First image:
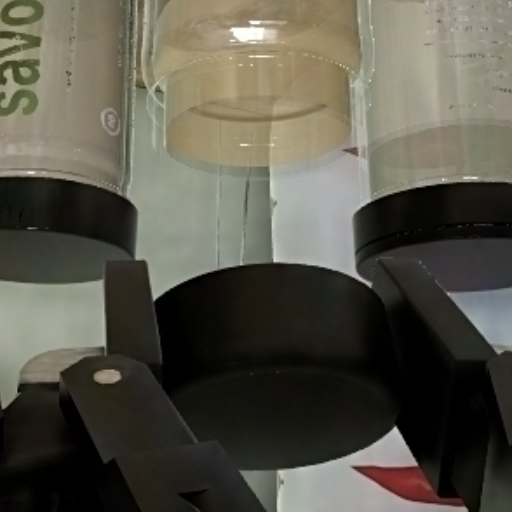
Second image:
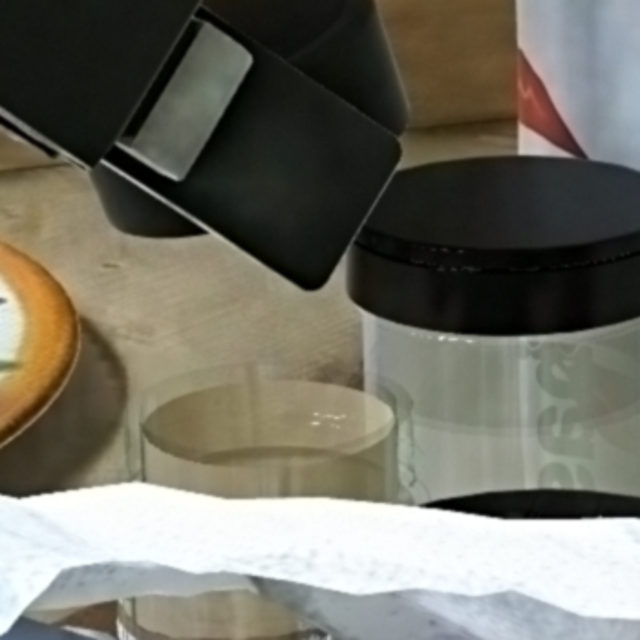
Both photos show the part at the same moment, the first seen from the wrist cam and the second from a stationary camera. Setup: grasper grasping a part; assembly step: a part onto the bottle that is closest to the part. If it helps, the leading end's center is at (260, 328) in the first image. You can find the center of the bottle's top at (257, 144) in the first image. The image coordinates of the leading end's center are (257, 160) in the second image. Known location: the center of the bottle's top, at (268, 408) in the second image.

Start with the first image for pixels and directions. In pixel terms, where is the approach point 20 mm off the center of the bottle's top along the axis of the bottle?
(259, 252)

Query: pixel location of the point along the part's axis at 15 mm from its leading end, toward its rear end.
(269, 412)

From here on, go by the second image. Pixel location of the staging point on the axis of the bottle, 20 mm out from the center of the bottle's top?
(262, 259)

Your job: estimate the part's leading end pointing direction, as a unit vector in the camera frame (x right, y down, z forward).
[0.33, 0.87, 0.36]

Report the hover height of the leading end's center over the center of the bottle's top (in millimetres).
33.1 mm

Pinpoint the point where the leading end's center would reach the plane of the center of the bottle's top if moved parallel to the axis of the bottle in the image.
(267, 408)

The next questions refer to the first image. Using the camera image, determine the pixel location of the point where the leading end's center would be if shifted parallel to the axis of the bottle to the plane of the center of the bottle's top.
(257, 144)

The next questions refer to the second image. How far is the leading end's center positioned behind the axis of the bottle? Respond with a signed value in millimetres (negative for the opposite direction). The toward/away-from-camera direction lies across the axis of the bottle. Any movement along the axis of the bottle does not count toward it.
-0.1

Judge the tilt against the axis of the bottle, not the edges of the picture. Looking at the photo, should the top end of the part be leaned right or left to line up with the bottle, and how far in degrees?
Right, 17°

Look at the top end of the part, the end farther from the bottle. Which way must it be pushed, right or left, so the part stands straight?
Right

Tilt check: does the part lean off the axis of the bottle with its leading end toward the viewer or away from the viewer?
Away

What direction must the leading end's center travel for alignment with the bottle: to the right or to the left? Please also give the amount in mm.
Right, 0.1 mm
